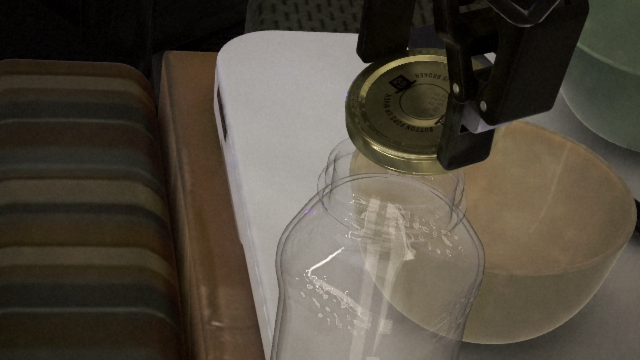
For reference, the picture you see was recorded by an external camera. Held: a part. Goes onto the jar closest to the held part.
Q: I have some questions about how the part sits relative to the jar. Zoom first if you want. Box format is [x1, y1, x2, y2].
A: [220, 40, 540, 360]
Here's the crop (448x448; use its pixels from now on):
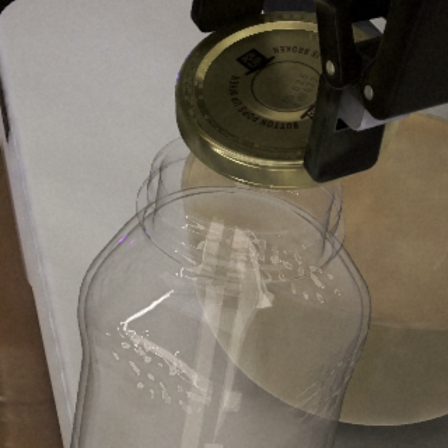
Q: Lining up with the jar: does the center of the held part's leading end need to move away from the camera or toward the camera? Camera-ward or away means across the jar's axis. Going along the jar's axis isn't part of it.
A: Toward
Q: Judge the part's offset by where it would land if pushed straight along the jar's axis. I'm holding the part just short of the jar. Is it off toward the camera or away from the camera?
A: It's off away from the camera.
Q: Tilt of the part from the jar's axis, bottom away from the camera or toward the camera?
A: Away
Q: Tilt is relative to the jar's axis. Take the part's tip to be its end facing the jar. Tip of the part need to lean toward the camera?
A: Yes
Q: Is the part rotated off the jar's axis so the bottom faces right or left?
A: Right
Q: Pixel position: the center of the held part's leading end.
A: [287, 109]
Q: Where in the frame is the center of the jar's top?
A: [247, 178]
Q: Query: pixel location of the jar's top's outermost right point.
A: [344, 196]
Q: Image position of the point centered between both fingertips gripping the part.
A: [275, 108]
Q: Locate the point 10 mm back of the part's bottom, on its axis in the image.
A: [287, 85]
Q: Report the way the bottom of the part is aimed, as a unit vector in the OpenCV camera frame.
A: [0.05, 0.68, 0.73]
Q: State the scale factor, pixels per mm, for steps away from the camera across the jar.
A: 1.8
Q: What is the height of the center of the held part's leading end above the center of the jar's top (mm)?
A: 15.5 mm
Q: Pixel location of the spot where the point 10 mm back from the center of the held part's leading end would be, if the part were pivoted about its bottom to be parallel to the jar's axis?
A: [293, 80]
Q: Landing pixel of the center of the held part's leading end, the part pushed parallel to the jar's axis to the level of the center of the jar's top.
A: [279, 153]
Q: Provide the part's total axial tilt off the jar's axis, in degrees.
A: 17°
